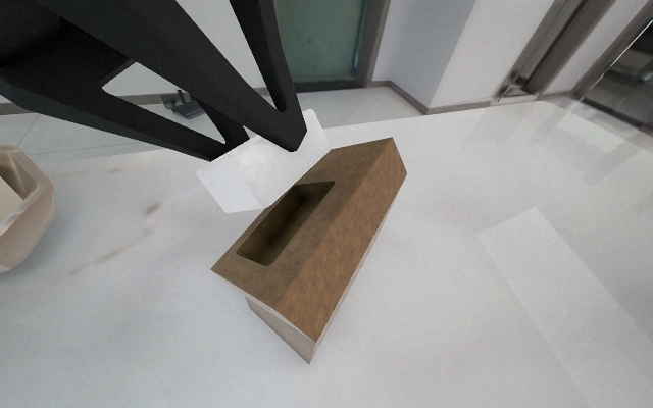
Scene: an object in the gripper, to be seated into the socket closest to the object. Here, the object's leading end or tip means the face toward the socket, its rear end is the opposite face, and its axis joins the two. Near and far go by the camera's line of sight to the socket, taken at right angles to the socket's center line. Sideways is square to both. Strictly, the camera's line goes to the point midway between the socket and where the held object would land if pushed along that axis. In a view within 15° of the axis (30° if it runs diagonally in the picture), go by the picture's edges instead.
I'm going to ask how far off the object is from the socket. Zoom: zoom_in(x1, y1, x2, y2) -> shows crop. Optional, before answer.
zoom_in(200, 110, 410, 320)
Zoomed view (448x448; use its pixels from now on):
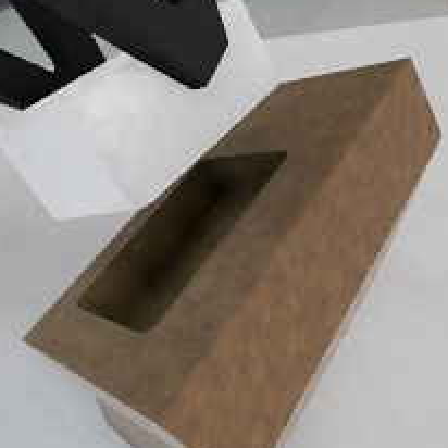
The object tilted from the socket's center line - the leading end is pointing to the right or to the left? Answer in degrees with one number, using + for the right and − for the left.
-6.8
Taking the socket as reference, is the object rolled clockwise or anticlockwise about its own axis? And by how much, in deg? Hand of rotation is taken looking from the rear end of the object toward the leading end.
anticlockwise, 9.6°
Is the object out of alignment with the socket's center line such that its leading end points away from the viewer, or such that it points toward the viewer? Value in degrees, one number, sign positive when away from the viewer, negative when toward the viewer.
-5.1
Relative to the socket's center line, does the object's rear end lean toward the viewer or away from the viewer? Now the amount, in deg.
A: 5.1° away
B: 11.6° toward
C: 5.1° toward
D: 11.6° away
A
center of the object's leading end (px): [176, 148]
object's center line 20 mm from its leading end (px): [129, 70]
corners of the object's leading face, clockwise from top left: [53, 223], [191, 110], [283, 82], [150, 210]
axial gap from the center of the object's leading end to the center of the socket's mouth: 17.6 mm
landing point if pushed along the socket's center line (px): [216, 201]
